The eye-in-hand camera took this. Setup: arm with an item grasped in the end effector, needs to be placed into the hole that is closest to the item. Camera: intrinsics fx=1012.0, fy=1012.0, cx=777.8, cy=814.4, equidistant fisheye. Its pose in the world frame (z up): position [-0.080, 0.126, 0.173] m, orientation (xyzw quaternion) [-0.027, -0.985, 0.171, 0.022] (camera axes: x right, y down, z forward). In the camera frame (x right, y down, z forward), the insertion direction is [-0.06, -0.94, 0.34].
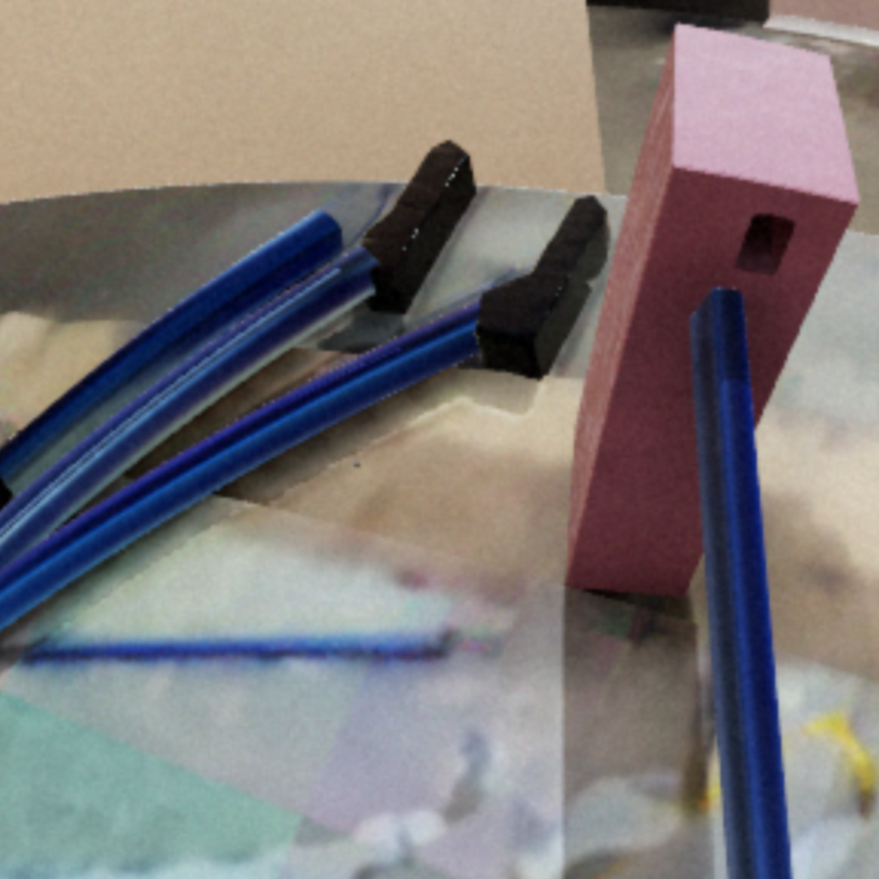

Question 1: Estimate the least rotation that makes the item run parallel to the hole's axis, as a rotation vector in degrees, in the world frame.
[14, 0, -2]
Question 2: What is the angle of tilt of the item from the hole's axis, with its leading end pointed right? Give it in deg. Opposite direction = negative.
-1
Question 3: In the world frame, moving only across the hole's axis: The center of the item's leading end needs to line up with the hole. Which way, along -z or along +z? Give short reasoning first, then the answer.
Move right ≈ 6.9 mm, along [-1.00, 0.00, 0.05]
Move farther from the camera ≈ -6.6 mm, along [-0.05, 0.00, -1.00]
z: 6.9 × 0.05 + -6.6 × -1.0 = 6.9 mm
Answer: +z
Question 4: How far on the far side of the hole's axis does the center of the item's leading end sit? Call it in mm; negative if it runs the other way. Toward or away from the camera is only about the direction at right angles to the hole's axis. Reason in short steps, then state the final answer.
Leading end at (715, 305), hole at (765, 244)
Gap along the axis ≈ 4.5 mm
Pushed straight in, it lands at (715, 284)
Its miss has a component of 36.6 px farther from the camera
Scale that way ≈ 5.56 px/mm
Offset = 36.6 / 5.56 = 6.6 mm
Answer: 6.6
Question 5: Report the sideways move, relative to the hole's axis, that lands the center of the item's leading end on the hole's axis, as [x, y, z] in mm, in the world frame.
[-6.6, 0.0, 6.9]
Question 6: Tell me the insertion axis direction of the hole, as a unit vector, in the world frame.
[0.00, -1.00, 0.00]
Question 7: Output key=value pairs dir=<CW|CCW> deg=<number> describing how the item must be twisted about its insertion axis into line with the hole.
dir=CCW deg=9
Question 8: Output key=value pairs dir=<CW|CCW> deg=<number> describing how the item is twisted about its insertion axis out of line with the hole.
dir=CW deg=9
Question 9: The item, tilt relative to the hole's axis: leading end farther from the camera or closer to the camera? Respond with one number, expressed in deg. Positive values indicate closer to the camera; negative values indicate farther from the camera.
14
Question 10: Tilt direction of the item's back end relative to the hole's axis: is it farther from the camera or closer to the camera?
Farther
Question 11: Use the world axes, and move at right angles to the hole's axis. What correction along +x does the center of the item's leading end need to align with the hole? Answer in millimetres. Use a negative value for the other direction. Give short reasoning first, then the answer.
Move right ≈ 6.9 mm, along [-1.00, 0.00, 0.05]
Move farther from the camera ≈ -6.6 mm, along [-0.05, 0.00, -1.00]
x: 6.9 × -1.0 + -6.6 × -0.05 = -6.6 mm
Answer: -6.6
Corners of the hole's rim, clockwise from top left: (754, 211), (798, 220), (774, 276), (733, 268)
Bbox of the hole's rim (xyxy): [733, 211, 798, 276]
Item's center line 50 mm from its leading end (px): (742, 661)
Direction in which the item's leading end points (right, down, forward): [-0.08, -0.99, 0.10]
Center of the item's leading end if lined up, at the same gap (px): (766, 265)
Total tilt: 14°
